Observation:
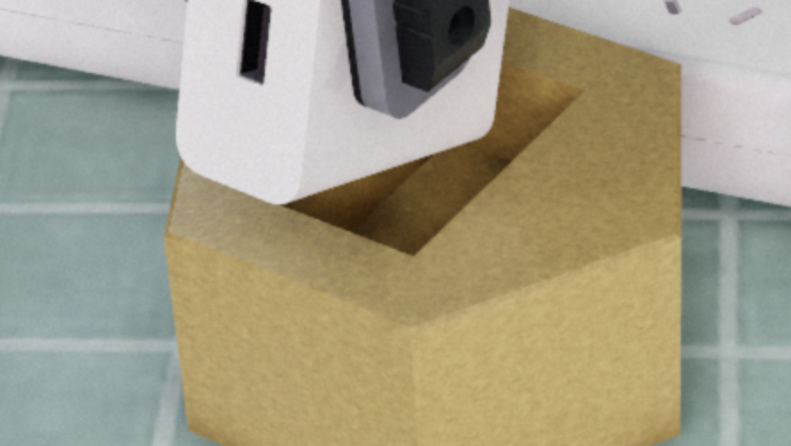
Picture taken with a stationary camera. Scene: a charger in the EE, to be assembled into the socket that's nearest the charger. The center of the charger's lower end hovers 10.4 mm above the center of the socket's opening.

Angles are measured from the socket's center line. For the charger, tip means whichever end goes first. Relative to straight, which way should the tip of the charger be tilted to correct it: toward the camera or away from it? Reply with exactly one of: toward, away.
away
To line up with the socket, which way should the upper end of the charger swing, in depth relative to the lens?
Toward the lens
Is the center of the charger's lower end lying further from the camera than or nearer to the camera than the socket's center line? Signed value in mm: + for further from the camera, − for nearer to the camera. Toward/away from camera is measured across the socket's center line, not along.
-15.2
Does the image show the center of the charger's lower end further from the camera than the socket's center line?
no
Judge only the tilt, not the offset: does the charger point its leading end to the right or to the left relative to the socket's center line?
left
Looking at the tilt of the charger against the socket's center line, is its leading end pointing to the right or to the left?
left
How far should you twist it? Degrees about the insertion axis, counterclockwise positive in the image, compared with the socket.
+5
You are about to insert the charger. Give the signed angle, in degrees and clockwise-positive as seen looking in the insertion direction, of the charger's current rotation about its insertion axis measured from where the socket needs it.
+5°
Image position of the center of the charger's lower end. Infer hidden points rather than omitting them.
[335, 155]
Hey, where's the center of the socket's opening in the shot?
[430, 144]
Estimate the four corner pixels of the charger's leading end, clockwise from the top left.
[181, 167], [377, 106], [481, 145], [288, 210]
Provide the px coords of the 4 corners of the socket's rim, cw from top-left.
[269, 201], [445, 42], [585, 90], [413, 256]
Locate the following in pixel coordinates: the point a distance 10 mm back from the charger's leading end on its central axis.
[341, 97]
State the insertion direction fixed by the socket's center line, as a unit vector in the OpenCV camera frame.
[0.04, 0.79, 0.61]
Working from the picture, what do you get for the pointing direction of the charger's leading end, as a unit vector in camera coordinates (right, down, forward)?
[-0.12, 0.93, 0.36]
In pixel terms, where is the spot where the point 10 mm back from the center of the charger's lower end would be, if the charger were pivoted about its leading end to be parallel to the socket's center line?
[331, 105]
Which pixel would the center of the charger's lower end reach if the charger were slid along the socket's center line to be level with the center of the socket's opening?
[339, 207]
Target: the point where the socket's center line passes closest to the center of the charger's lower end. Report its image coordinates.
[427, 93]
